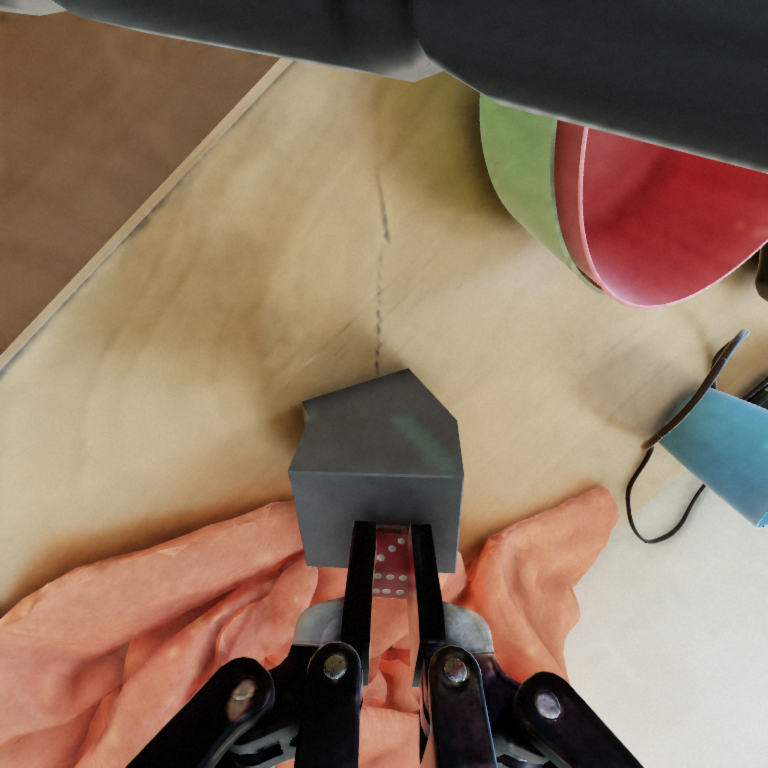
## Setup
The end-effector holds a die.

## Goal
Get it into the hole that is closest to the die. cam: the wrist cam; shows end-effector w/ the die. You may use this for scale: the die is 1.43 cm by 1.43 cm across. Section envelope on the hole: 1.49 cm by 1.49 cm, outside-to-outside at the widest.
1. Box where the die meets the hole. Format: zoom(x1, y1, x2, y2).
zoom(330, 490, 460, 620)
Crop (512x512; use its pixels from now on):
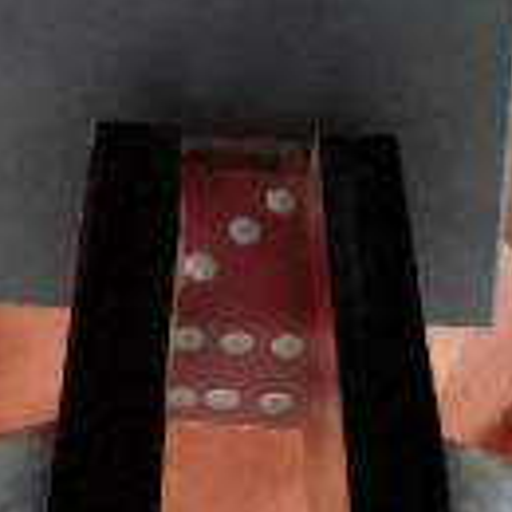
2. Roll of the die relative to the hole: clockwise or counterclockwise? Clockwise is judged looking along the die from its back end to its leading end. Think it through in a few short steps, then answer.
Across its leading end, its midline runs from (147, 216) to (311, 230)
Matched to the hole, that would run from (146, 225) to (312, 221)
So it's rolled about 9° clockwise
Answer: Clockwise
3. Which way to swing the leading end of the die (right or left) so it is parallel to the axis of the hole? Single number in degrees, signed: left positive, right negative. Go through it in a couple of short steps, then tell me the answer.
Leading end at (229, 223)
10 mm back along its center line: (230, 326)
If it were straight, that would be at (221, 327)
The difference has a component of 9.7 px right
At about 12.34 px/mm, that's 9.7 / 12.34 = 0.8 mm
Its back end leans asin(0.8 / 10) = 5° that way, so its leading end points left
Answer: -5
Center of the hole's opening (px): (200, 209)
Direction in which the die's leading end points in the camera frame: [0.00, -0.49, 0.87]
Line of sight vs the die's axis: 51°
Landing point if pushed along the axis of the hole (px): (230, 214)
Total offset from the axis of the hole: 2.7 mm
